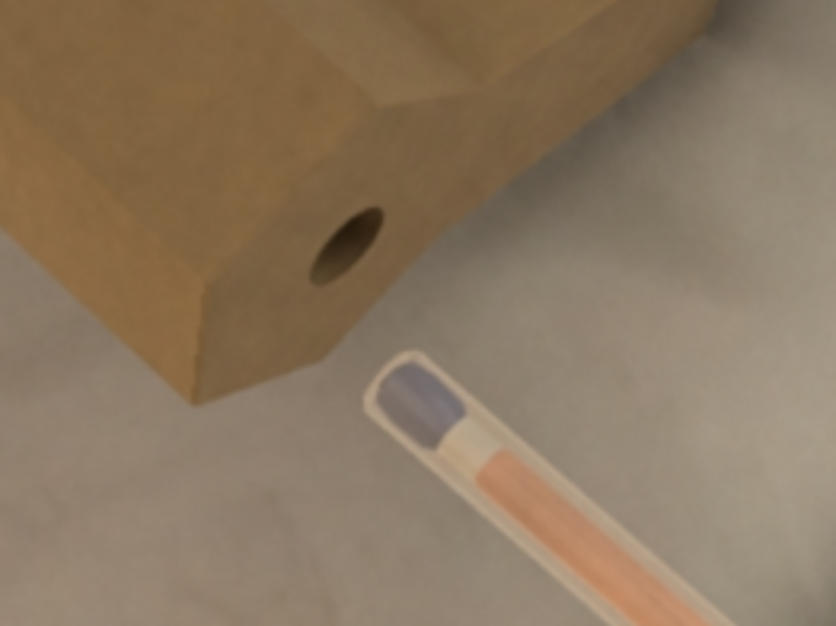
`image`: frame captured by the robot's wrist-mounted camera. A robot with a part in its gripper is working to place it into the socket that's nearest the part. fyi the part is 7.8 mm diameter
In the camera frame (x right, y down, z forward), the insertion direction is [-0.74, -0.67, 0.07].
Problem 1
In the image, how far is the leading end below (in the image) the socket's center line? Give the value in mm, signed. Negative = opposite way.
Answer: 6.6
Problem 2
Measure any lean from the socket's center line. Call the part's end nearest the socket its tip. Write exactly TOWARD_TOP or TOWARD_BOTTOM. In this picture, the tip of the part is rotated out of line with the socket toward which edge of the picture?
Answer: TOWARD_BOTTOM
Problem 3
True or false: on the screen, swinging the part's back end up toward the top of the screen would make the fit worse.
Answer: True
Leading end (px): (387, 377)
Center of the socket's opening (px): (347, 246)
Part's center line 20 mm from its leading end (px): (543, 512)
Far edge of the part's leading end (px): (395, 383)
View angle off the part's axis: 74.7 degrees
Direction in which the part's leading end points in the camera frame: [-0.76, -0.65, 0.06]
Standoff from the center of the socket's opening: 11.1 mm
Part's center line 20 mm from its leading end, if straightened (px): (539, 516)
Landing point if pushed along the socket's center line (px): (304, 300)
